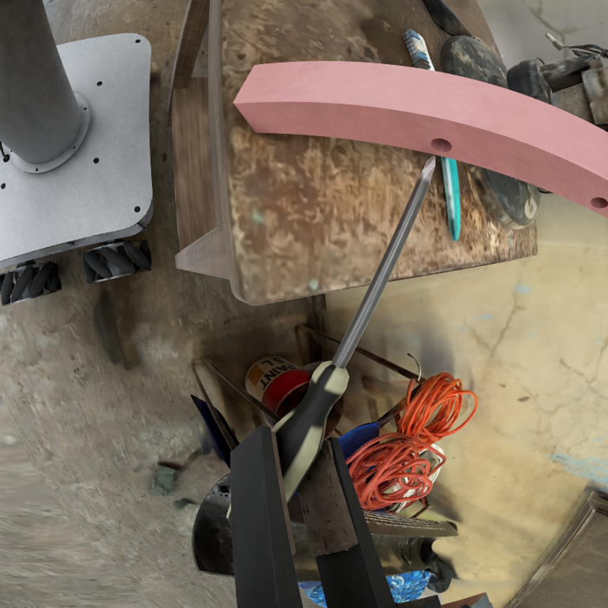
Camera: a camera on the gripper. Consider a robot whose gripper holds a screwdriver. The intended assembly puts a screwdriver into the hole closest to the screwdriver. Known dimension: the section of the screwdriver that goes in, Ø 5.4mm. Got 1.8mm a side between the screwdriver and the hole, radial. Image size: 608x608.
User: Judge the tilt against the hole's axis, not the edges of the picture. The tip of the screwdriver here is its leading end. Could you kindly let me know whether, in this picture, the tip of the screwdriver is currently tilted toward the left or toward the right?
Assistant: The tip is tilted toward the right.
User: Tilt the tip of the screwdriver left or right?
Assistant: Left
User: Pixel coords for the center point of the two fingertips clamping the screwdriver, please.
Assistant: (284, 448)
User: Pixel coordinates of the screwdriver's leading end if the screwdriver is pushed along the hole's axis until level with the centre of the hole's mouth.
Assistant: (435, 148)
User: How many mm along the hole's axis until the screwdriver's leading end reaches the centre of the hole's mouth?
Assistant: 4 mm
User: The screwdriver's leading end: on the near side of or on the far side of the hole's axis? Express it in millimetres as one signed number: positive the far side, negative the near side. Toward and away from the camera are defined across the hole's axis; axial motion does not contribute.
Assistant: 3
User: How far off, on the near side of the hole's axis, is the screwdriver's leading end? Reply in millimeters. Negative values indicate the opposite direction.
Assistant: -3
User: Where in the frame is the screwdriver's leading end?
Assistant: (434, 156)
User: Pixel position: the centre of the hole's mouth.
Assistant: (441, 145)
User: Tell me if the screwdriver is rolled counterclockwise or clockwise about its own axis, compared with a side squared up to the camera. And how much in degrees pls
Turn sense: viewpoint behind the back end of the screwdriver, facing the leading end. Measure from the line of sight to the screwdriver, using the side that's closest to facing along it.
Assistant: Can't tell exactly from this view: probably between 2.0° counterclockwise and 32.0° counterclockwise. A closer look or another angle would help.
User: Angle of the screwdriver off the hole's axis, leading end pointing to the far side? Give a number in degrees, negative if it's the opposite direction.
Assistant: -0.5
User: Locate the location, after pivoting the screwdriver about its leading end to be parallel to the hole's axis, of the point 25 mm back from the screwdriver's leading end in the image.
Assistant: (424, 208)
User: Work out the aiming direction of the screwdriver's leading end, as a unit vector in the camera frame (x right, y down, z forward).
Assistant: [0.44, -0.90, -0.04]
